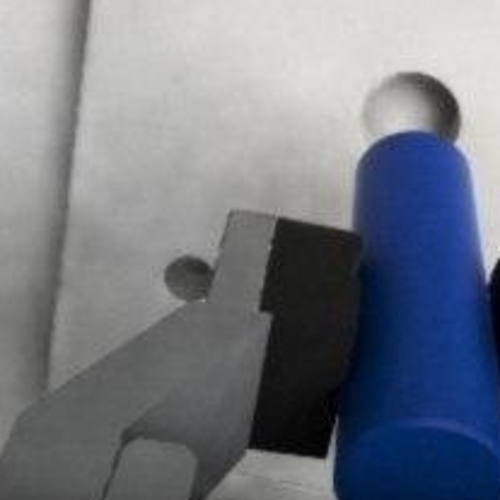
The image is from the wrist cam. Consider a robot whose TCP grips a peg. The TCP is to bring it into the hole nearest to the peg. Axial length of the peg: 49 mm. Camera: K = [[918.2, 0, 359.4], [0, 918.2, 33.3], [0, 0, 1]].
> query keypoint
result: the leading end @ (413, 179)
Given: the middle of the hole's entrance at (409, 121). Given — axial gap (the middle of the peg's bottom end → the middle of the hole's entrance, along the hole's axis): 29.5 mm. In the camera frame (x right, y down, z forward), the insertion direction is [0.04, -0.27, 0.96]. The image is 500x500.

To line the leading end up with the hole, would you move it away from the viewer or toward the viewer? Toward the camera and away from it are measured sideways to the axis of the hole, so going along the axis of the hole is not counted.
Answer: Away
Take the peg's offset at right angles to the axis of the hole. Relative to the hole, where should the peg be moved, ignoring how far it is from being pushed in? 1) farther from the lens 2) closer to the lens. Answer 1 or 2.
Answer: 1
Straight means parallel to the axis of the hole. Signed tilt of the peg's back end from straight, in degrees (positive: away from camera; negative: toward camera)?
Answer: +9°
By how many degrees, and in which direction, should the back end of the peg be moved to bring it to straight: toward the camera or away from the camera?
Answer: 9°, toward the camera
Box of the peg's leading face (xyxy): [354, 129, 471, 227]
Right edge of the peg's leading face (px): (472, 177)
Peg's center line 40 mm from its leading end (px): (420, 409)
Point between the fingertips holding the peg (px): (416, 283)
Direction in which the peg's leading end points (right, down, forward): [0.03, -0.41, 0.91]
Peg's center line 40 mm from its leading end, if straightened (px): (421, 357)
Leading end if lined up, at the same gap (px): (412, 198)
